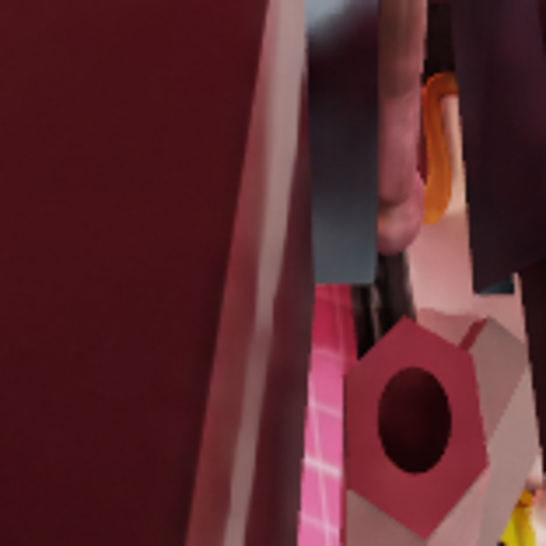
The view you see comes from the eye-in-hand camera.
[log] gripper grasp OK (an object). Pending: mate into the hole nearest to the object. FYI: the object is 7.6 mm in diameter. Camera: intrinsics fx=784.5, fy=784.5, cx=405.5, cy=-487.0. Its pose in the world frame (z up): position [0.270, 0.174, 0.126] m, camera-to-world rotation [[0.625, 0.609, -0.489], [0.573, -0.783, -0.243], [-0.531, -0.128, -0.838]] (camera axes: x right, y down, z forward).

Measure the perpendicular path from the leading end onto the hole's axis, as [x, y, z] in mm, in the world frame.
[6.1, 1.9, 1.5]

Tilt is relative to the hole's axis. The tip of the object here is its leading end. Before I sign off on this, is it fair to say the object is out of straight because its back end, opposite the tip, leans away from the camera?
Yes

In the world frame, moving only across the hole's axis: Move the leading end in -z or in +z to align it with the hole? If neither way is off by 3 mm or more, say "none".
none

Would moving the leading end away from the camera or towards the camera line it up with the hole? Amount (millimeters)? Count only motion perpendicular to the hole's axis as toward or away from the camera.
Towards, 5 mm

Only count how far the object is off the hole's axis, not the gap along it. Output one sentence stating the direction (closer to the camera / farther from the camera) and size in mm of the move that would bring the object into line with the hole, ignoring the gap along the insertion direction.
Move it 5 mm closer to the camera.

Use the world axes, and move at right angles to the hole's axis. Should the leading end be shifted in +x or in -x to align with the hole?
+x

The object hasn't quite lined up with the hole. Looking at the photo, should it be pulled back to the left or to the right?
It should be pulled back to the right.

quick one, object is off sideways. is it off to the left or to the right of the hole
to the left

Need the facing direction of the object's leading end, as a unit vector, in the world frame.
[0.41, -0.84, -0.36]

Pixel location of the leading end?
[388, 215]

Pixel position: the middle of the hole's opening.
[414, 418]

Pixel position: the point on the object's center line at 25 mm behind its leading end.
[394, 42]

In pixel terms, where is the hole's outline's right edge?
[451, 423]

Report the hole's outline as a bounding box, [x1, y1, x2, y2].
[377, 367, 451, 474]

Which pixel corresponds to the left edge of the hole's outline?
[377, 412]

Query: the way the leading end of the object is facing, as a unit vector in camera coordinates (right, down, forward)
[-0.03, 0.95, 0.30]

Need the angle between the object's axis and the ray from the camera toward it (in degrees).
30°

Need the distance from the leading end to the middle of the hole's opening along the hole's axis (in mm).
29 mm

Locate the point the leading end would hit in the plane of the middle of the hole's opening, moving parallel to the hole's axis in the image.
[380, 356]
